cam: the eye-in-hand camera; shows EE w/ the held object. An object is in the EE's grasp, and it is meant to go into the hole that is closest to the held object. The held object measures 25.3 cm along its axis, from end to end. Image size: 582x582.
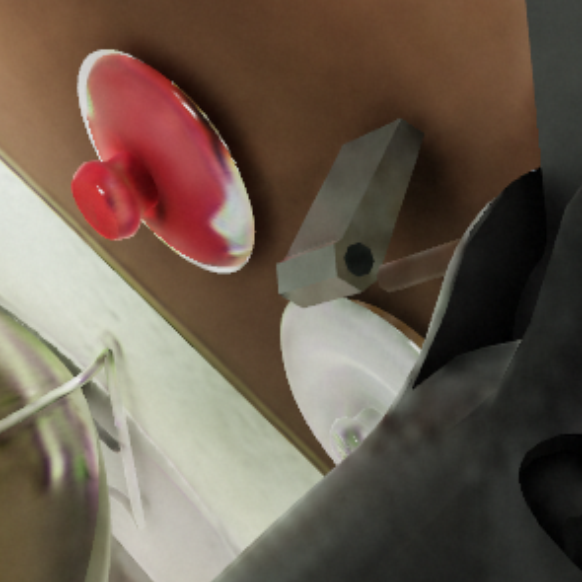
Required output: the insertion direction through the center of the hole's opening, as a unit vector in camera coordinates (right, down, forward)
[-0.48, 0.32, 0.81]

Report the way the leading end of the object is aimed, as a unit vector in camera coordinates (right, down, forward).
[-0.48, 0.34, 0.81]

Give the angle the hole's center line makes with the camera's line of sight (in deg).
30 deg

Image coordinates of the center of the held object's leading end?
[384, 278]

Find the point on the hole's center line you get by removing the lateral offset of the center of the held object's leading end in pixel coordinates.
[395, 248]

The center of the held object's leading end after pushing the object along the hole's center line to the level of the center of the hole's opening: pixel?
[348, 289]

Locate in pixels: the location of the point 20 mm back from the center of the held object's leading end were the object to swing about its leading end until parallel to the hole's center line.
[432, 265]

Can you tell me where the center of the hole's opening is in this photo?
[359, 259]

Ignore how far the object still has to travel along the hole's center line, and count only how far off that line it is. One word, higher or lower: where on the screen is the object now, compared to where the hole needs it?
lower

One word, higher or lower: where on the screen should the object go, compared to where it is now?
higher

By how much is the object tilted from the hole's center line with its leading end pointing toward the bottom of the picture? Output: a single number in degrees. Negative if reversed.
1

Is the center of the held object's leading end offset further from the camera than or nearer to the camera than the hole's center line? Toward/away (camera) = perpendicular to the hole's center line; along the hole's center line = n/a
Nearer

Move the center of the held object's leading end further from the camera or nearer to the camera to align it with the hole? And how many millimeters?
Further, 4.9 mm

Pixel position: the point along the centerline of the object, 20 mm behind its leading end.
[432, 263]

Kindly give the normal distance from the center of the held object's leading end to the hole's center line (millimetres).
7.5 mm
